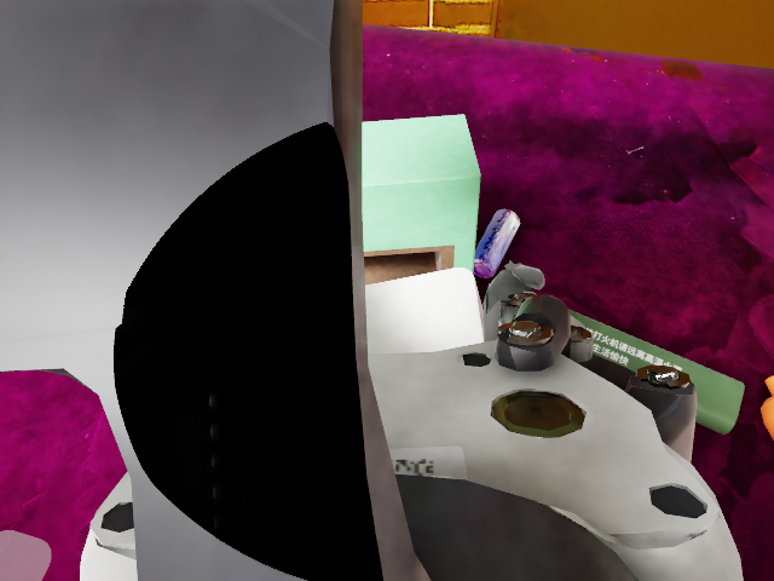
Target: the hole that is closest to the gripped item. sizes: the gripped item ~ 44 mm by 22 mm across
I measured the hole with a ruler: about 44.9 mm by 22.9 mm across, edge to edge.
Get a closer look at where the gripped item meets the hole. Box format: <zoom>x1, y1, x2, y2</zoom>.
<zoom>210, 80, 560, 430</zoom>
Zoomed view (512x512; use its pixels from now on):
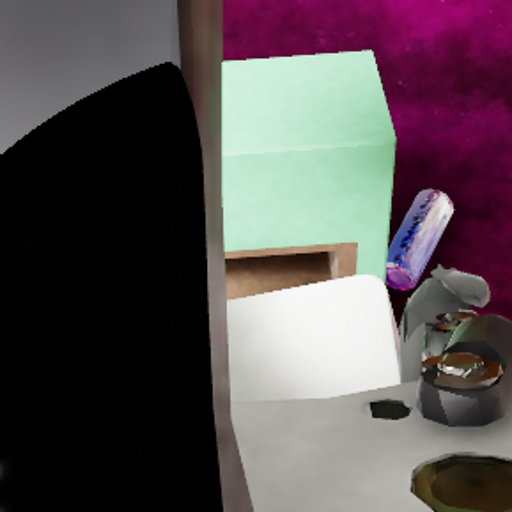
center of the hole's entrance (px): (254, 287)
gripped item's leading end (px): (298, 313)
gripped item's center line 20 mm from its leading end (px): (304, 387)
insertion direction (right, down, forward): [-0.04, -0.73, 0.68]
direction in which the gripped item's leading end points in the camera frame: [-0.03, -0.82, 0.57]
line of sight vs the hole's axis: 45°
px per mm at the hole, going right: 3.7
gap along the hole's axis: 24 mm
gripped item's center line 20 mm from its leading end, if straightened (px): (305, 380)
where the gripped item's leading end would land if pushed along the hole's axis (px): (291, 246)
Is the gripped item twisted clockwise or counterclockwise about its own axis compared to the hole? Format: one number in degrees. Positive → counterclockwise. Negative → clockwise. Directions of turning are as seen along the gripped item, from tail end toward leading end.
13
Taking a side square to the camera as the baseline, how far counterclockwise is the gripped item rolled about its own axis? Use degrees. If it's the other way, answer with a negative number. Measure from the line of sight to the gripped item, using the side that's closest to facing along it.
11
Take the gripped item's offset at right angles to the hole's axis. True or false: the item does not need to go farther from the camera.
False
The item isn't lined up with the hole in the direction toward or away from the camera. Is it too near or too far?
Too near
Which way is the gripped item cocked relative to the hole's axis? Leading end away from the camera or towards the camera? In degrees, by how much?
towards, 8°
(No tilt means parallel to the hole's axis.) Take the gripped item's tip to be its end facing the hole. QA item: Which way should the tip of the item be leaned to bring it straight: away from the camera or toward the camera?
The tip should be leaned 8° away from the camera.
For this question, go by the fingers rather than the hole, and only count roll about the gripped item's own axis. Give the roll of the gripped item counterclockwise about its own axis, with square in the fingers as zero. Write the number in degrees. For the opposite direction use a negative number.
11
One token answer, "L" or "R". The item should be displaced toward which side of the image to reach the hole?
L
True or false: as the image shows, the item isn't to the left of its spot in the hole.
True
